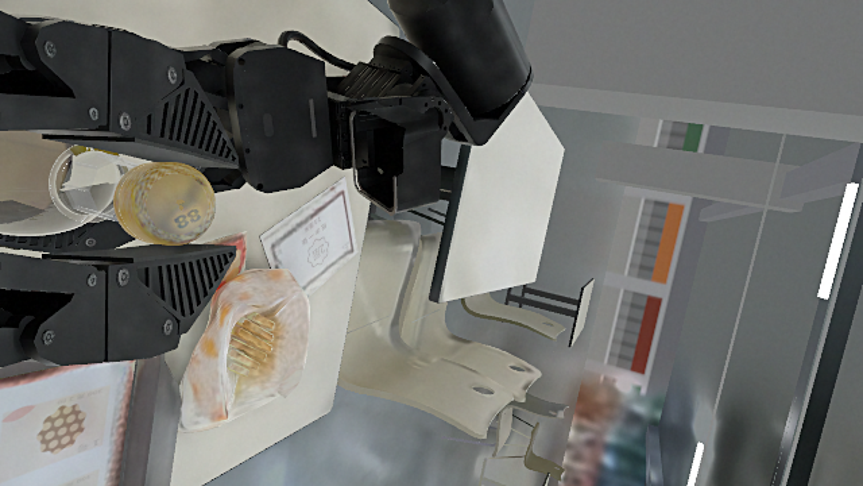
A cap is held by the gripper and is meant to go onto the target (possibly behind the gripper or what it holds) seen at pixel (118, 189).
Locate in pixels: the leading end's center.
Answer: (157, 203)

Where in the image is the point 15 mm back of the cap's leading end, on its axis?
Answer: (176, 204)

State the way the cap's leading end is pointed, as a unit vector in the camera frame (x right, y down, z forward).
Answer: [-0.78, -0.07, 0.62]

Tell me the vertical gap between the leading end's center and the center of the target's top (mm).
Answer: 18 mm

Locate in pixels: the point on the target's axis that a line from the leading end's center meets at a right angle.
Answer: (151, 196)

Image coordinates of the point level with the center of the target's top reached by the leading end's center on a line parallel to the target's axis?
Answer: (125, 196)

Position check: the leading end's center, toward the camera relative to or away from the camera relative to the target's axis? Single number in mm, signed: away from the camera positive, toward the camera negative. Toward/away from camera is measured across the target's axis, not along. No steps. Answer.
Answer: 3

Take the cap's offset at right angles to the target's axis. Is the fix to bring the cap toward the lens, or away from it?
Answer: Toward the lens, 3 mm.

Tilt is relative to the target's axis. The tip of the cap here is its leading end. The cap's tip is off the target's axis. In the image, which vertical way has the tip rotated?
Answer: Down

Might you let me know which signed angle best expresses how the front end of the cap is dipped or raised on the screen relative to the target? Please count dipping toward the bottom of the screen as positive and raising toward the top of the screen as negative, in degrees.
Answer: +4°

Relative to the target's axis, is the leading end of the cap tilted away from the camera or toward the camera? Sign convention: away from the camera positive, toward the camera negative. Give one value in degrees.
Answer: 17

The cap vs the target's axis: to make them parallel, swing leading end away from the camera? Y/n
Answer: no
